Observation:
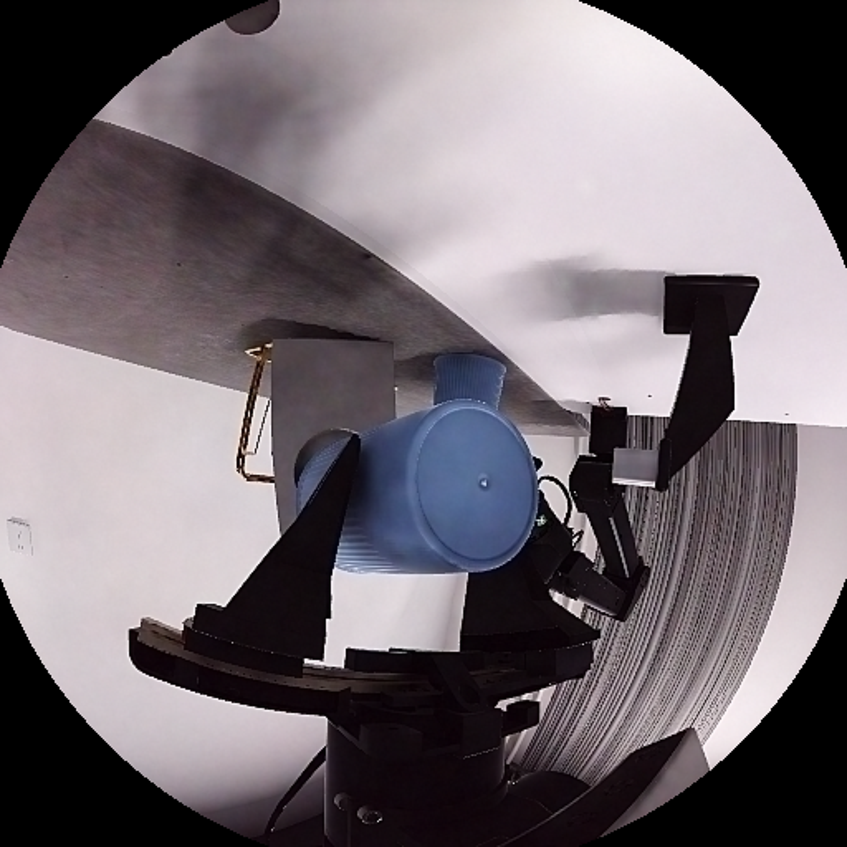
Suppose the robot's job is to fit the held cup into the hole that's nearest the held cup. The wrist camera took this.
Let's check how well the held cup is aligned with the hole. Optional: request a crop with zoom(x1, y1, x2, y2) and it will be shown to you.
zoom(210, 360, 570, 720)
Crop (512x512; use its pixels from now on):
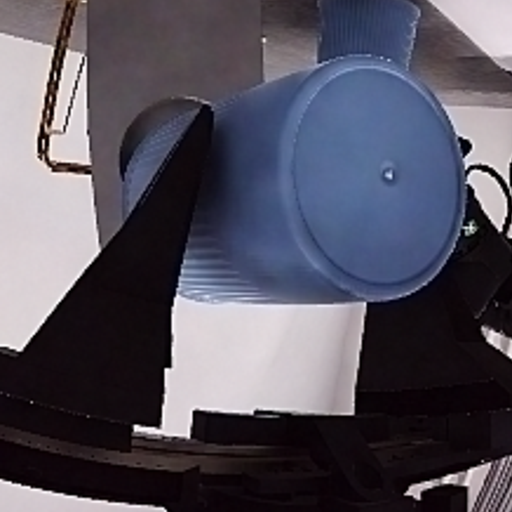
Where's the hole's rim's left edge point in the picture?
(119, 162)
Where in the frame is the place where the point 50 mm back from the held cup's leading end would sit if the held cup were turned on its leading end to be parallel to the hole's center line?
(257, 234)
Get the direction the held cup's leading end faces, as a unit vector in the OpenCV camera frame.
[-0.52, 0.29, 0.80]
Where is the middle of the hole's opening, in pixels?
(183, 161)
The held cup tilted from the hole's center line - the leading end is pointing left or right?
left
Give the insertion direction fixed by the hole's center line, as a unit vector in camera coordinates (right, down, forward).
[-0.43, 0.05, 0.90]
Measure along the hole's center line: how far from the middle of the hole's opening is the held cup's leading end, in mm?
Unclear from nearly end-on: about 90 to 121 mm. A look from the side would help.
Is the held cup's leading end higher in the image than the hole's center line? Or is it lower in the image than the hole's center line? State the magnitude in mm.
lower, 7.8 mm
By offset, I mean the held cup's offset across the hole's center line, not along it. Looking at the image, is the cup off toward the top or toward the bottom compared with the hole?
It's off toward the bottom of the image.
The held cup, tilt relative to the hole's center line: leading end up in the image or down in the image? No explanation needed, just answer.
down
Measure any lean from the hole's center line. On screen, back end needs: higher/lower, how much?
Lower, 14°
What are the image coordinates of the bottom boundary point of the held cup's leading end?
(230, 301)
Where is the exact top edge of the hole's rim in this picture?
(183, 96)
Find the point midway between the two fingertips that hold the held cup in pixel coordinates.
(306, 154)
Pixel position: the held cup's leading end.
(218, 205)
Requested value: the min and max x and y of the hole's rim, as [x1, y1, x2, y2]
[119, 96, 245, 225]
